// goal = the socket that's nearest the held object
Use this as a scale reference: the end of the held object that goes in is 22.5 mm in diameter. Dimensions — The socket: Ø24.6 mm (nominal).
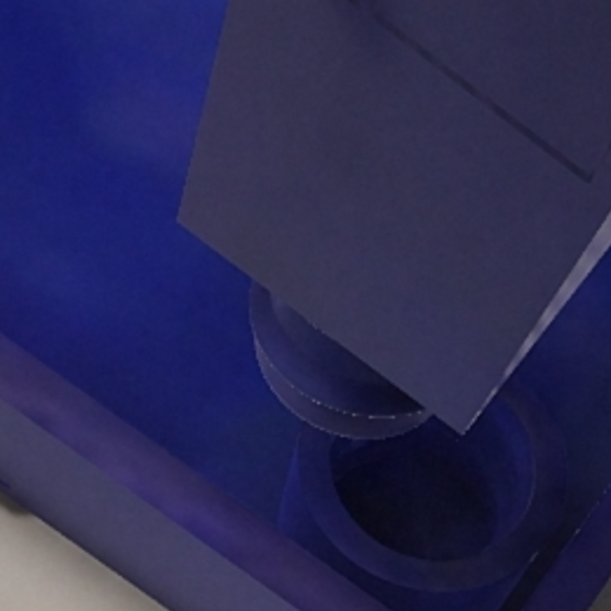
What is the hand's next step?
Swing the held object's top 4° left and 3° closer to the camera, pivoting on its bottom. Move the held object 12.4 mm right and 5.2 mm farther from the camera. Then slide it straight in.
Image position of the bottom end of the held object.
(355, 350)
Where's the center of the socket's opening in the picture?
(434, 462)
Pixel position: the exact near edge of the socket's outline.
(400, 554)
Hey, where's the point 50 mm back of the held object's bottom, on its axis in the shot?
(498, 49)
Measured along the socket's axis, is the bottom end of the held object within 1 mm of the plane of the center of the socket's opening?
no
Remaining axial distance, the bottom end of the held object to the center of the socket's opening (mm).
29.3 mm
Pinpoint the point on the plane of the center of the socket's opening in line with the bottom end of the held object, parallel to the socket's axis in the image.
(321, 462)
